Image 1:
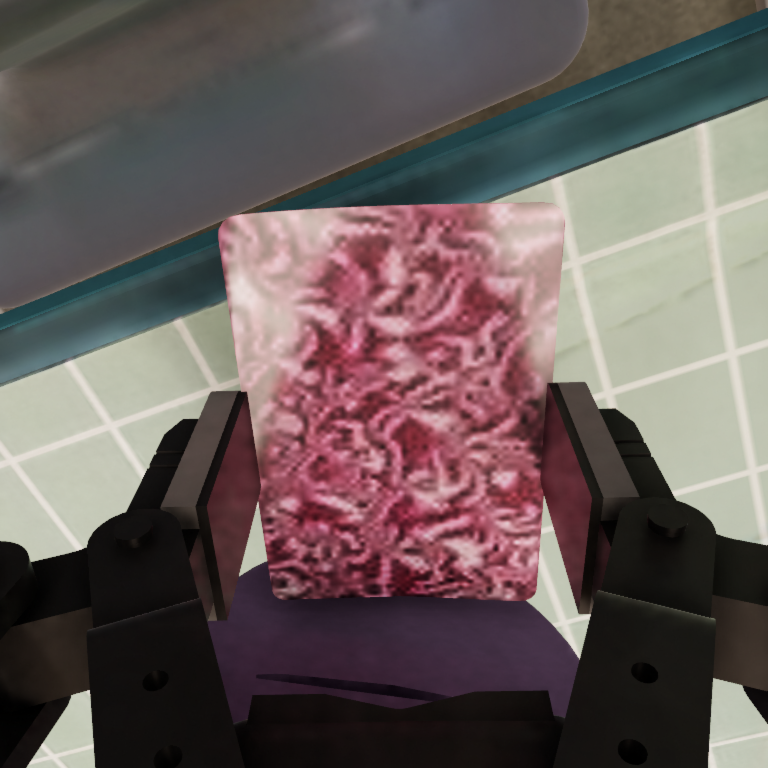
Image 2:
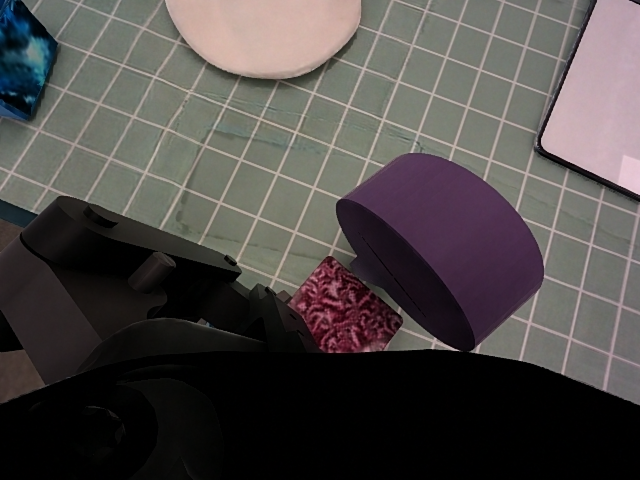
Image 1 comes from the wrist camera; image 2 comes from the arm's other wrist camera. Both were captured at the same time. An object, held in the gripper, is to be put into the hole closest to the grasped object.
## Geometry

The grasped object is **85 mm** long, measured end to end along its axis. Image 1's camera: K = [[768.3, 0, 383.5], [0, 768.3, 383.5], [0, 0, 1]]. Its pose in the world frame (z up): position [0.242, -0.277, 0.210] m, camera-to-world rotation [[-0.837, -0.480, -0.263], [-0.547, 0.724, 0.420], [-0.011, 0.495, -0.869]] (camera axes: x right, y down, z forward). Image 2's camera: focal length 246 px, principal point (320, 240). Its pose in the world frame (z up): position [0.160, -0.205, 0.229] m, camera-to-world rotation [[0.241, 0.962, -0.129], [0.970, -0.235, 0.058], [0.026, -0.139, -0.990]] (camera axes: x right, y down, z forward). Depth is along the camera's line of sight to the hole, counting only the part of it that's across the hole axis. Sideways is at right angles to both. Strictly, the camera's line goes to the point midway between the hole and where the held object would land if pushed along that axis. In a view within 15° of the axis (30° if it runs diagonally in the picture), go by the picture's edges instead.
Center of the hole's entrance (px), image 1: (393, 690)
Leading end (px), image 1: (403, 598)
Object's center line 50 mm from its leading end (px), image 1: (396, 397)
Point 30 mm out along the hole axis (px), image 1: (420, 584)
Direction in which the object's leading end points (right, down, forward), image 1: [0.04, 0.87, 0.49]
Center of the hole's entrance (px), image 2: (390, 273)
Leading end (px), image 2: (366, 286)
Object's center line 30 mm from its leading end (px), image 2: (332, 328)
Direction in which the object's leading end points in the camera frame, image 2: [0.65, -0.75, 0.12]
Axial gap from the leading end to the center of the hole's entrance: 11.6 mm
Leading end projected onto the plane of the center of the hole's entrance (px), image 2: (382, 273)
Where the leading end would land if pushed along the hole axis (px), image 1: (394, 636)
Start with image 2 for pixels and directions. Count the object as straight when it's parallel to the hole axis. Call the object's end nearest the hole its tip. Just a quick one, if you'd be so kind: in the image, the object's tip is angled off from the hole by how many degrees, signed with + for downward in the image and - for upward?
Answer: -11°
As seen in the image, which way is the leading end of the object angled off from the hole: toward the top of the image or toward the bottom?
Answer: top
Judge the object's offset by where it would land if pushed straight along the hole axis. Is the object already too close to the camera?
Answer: No
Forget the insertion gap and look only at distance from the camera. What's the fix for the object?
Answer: Move it toward the camera.
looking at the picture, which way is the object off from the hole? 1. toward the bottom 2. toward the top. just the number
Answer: 2
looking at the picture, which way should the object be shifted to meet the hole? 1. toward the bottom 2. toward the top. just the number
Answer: 1
